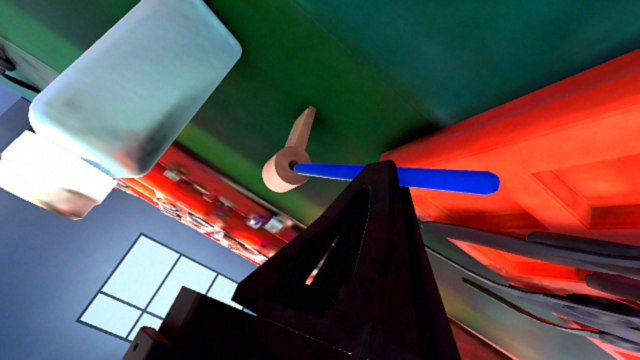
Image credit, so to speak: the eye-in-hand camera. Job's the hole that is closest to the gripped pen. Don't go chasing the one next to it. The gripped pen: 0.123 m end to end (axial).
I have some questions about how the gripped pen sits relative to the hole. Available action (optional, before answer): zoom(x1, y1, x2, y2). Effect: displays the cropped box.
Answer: zoom(230, 110, 330, 210)
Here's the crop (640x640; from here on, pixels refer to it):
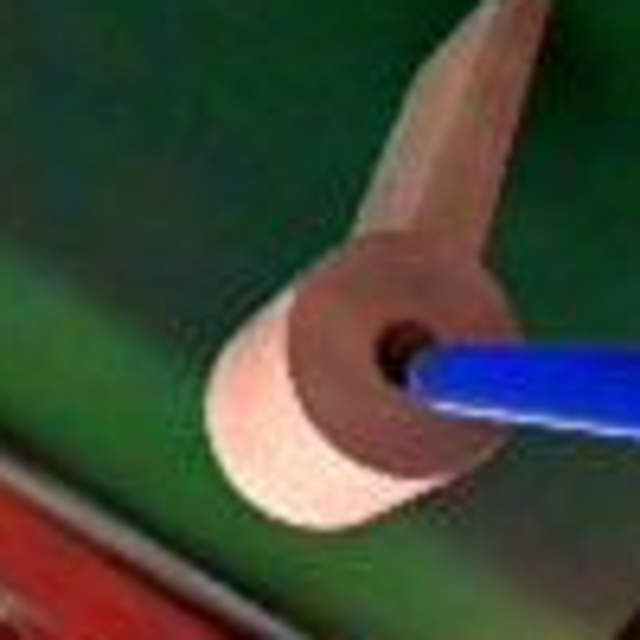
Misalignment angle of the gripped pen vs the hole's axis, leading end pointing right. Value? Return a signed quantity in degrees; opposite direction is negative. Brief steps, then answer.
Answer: Leading end at (420, 373)
30 mm back along its center line: (594, 387)
If it were straight, that would be at (538, 298)
The difference has a component of 63.2 px right
At about 10.39 px/mm, that's 63.2 / 10.39 = 6.1 mm
Its tail end leans asin(6.1 / 30) = 12° that way, so its leading end points left
So: -12
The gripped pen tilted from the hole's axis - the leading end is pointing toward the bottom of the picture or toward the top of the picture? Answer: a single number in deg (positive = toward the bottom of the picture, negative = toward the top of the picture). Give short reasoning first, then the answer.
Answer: Leading end at (420, 373)
30 mm back along its center line: (594, 387)
If it were straight, that would be at (538, 298)
The difference has a component of 77.5 px toward the bottom of the picture
At about 10.96 px/mm, that's 77.5 / 10.96 = 7.1 mm
Its tail end leans asin(7.1 / 30) = 14° that way, so its leading end points toward the top of the picture
So: -14
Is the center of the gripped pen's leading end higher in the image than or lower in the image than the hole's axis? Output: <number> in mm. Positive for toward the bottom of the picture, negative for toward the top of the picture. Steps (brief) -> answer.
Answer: Leading end at (420, 373), hole at (408, 354)
Gap along the axis ≈ 3.1 mm
Pushed straight in, it lands at (410, 380)
Its miss has a component of 25.7 px toward the bottom of the picture
Scale that way ≈ 9.4 px/mm
Offset = 25.7 / 9.4 = 2.7 mm
So: 2.7
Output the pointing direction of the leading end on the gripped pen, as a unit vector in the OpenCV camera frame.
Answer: [-0.58, -0.07, 0.81]
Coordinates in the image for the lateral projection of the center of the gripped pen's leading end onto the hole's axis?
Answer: (419, 347)
